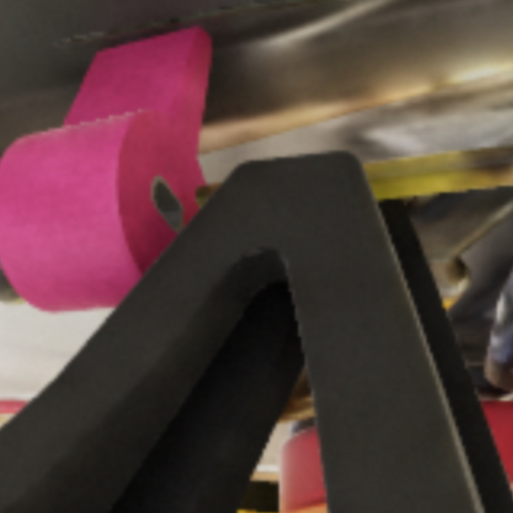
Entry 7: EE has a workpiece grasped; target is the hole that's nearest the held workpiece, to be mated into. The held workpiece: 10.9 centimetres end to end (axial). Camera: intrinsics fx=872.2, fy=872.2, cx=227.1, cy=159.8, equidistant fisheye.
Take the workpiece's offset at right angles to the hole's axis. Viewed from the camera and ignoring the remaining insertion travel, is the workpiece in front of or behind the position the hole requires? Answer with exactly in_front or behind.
behind
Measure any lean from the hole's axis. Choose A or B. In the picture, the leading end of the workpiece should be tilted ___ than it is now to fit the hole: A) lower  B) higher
A
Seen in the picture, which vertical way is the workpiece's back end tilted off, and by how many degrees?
Down, 2°
